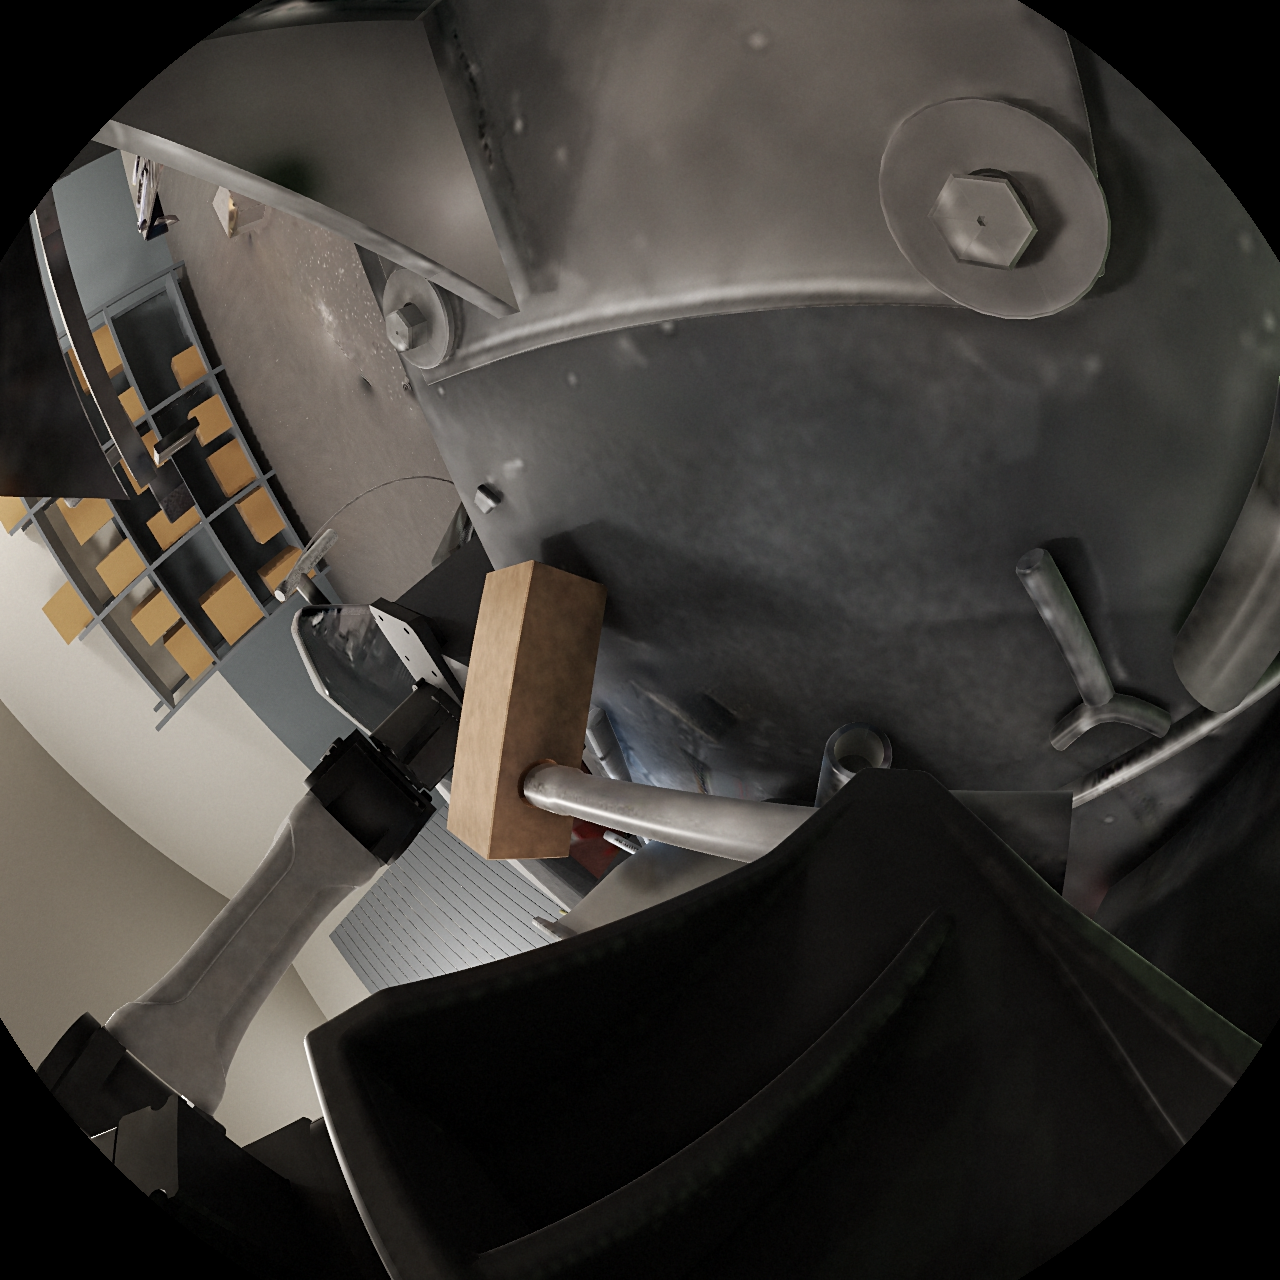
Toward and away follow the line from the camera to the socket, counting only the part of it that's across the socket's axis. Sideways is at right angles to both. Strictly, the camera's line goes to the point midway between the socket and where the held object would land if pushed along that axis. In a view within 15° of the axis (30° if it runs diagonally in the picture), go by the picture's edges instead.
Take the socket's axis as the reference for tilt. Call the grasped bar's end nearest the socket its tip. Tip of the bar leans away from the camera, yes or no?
Yes
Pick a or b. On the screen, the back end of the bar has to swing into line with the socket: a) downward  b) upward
a
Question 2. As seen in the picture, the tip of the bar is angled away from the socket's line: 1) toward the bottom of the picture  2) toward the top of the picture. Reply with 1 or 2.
1
